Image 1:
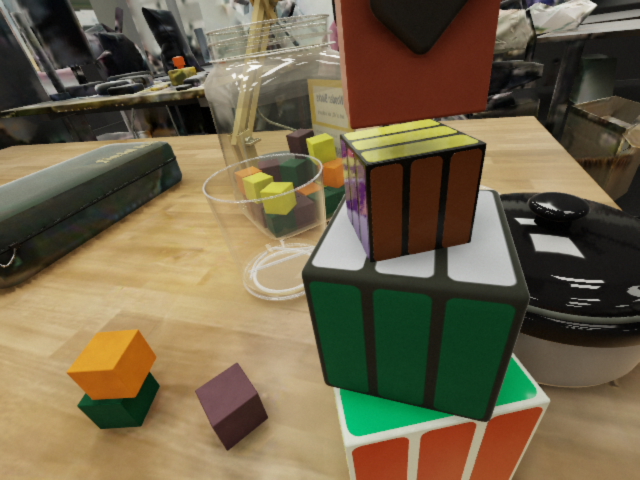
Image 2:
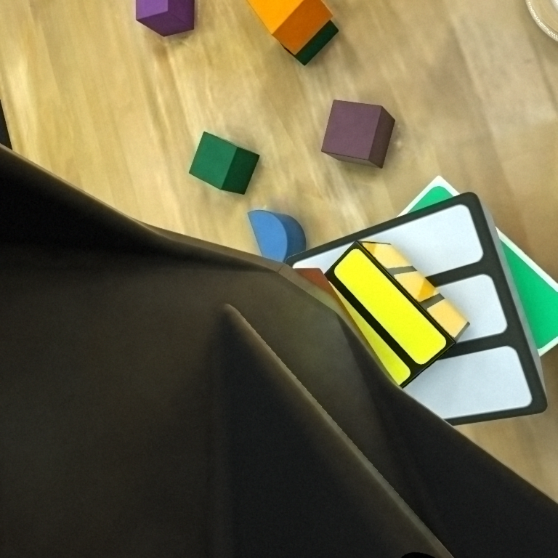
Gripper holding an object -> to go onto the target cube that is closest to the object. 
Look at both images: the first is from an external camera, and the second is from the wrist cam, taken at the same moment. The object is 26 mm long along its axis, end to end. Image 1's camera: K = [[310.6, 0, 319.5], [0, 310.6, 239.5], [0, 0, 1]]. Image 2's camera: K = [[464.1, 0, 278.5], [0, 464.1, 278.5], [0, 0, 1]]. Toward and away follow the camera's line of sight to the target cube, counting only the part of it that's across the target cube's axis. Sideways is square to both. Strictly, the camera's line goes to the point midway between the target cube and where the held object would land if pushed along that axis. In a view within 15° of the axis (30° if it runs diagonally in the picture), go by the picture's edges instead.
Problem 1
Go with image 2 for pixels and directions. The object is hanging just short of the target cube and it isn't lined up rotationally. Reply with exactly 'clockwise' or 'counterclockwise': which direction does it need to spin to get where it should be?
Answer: counterclockwise
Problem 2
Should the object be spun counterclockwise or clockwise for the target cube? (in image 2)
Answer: Counterclockwise
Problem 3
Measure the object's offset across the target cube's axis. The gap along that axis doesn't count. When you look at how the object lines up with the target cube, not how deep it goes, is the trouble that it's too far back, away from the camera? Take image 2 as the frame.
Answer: Yes
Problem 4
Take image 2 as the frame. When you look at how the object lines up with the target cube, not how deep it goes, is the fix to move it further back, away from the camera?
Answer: No
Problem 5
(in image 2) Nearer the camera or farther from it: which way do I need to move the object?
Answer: Nearer the camera.
